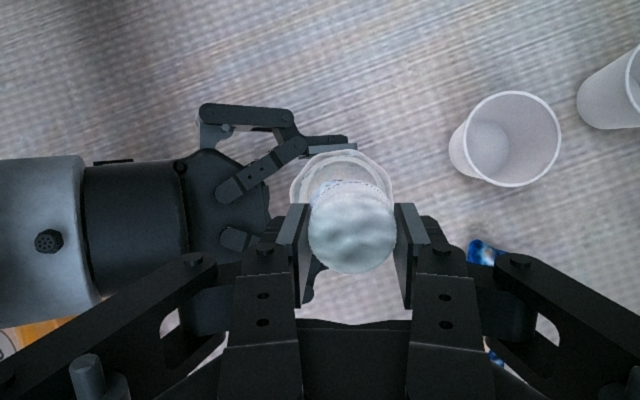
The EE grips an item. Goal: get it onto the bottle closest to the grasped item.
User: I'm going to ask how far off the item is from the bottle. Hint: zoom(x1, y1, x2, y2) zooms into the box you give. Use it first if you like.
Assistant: zoom(260, 160, 410, 310)
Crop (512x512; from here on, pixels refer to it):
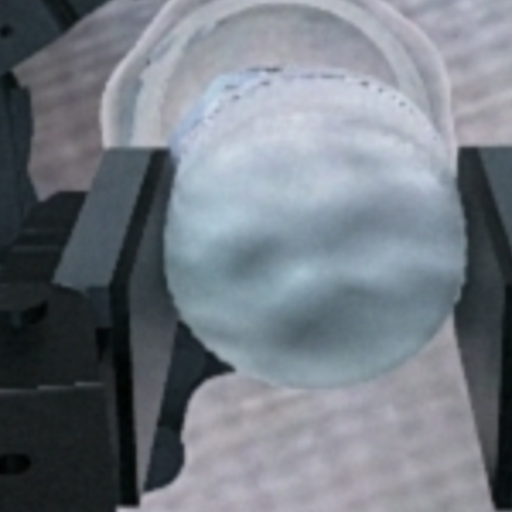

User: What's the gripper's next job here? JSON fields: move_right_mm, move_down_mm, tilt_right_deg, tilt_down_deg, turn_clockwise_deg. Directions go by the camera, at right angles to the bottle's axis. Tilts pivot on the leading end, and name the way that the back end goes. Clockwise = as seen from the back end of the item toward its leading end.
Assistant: {"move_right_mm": -4.9, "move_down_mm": -2.4, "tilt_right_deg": 1, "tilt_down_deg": -19, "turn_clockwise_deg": 0}
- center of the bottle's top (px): (271, 172)
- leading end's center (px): (313, 197)
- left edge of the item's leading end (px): (175, 196)
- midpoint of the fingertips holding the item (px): (313, 253)
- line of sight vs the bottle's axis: 3 degrees
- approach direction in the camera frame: [0.06, -0.03, 1.00]
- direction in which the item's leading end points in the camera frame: [0.07, -0.36, 0.93]

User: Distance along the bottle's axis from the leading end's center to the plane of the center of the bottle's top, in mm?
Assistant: Can't tell exactly from nearly end-on: probably 2 to 21 mm. A side view would help.
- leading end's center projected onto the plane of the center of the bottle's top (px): (313, 192)
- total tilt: 19 degrees
